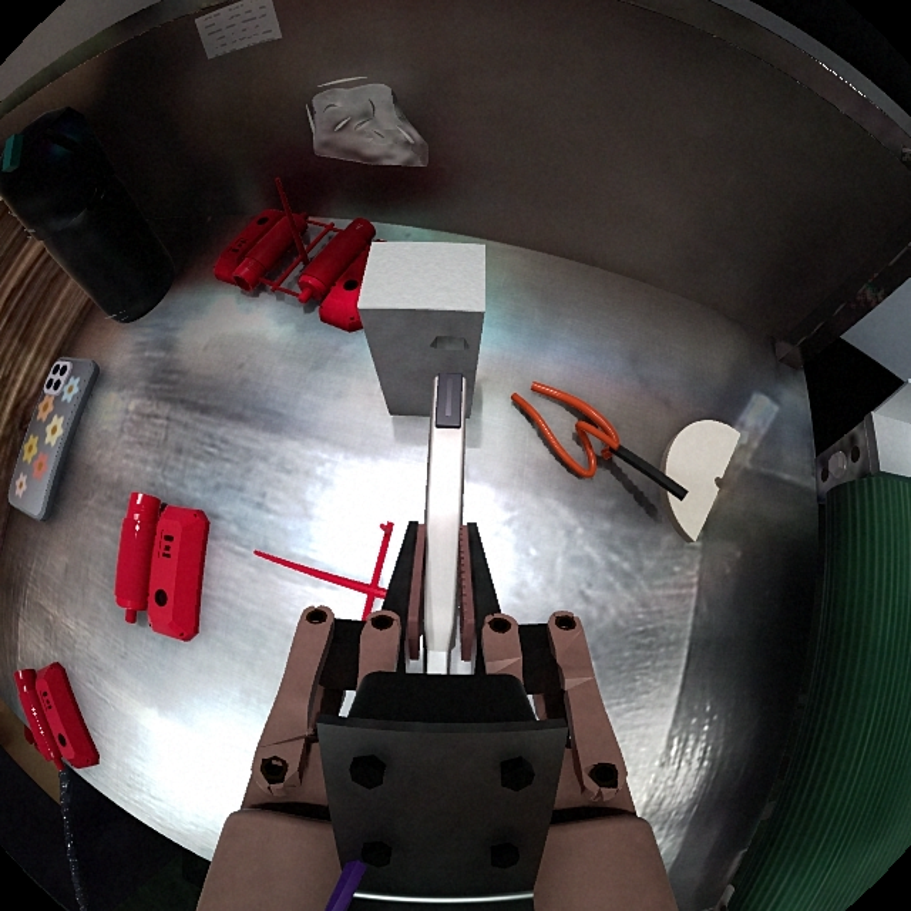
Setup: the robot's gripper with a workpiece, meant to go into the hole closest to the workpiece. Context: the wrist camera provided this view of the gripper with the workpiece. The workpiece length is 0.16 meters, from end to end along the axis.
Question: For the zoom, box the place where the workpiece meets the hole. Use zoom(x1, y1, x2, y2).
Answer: zoom(370, 320, 560, 510)
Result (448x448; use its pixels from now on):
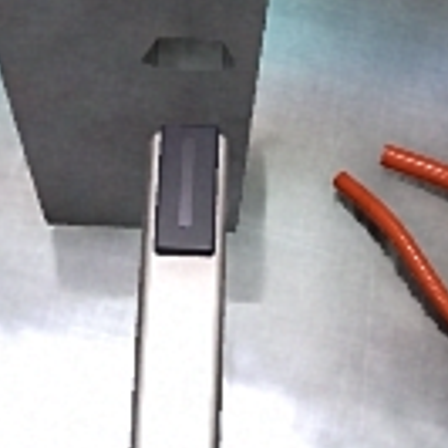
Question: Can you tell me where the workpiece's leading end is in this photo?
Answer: x=188, y=133
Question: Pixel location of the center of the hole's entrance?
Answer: x=188, y=54
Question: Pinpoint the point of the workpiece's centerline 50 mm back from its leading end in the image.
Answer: x=176, y=368
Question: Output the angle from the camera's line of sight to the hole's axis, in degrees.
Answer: 56°
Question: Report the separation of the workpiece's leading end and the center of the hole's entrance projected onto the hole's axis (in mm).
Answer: 12.8 mm
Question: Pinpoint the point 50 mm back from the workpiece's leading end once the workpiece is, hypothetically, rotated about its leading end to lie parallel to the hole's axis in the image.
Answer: x=175, y=369
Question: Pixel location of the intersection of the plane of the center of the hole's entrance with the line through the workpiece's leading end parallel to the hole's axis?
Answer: x=191, y=80
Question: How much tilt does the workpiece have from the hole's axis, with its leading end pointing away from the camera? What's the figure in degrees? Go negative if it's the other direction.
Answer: 0
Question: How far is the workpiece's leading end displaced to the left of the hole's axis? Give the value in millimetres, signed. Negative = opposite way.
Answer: -0.9
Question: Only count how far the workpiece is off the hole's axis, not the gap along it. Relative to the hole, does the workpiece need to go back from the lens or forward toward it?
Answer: Forward toward the lens, 10.1 mm.
